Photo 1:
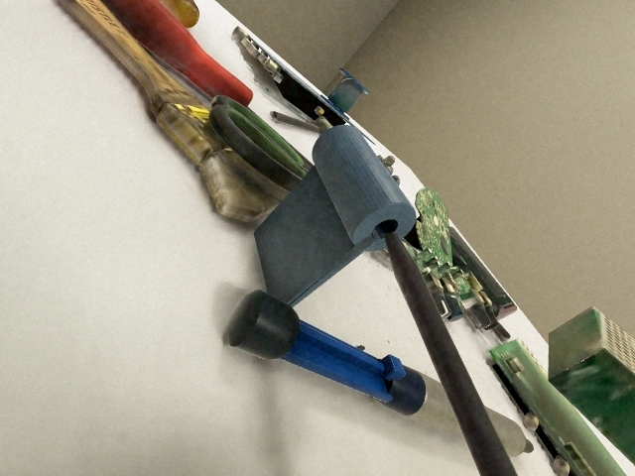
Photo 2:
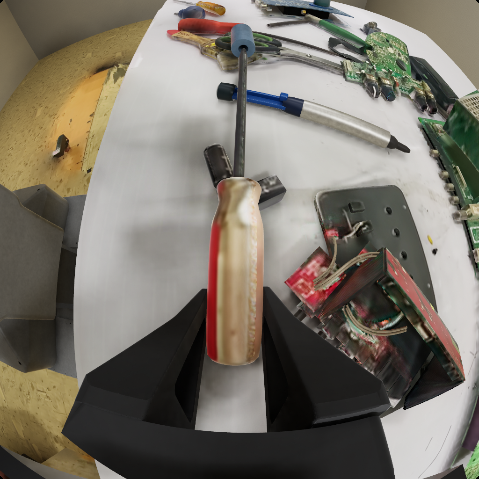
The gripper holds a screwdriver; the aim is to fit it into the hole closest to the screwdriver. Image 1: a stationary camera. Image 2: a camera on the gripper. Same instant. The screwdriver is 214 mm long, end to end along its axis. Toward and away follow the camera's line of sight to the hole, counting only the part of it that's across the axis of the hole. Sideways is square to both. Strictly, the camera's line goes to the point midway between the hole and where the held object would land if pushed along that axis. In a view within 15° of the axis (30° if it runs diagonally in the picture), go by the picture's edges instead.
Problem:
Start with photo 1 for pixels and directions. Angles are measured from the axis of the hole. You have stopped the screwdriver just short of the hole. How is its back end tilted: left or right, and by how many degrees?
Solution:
Left, 7°
